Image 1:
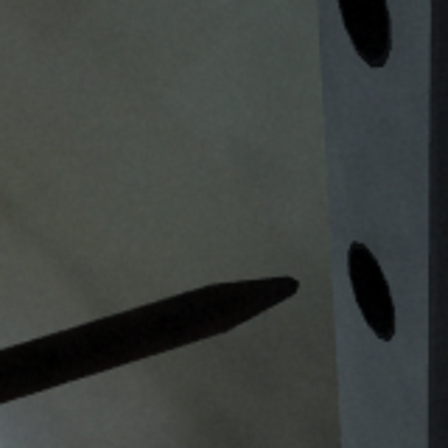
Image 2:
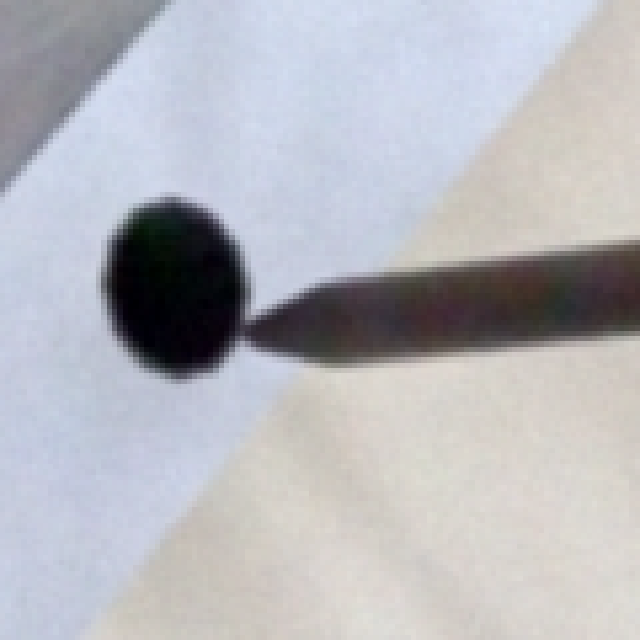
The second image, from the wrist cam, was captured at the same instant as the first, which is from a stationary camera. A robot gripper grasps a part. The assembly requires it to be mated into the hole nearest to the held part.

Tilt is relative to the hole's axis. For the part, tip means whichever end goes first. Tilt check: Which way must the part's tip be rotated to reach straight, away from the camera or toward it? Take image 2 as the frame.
The tip must be rotated 4° toward the camera.
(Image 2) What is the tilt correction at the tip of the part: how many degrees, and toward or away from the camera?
4° toward the camera
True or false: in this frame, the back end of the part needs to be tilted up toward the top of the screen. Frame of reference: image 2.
True
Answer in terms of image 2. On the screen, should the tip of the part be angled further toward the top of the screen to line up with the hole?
No
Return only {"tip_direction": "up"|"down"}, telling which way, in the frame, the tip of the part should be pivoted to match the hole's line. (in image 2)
{"tip_direction": "down"}
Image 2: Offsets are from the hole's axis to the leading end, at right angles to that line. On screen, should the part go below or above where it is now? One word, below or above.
above
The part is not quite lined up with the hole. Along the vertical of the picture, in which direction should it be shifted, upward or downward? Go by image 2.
Upward
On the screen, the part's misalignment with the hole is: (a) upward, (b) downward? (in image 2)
(b) downward
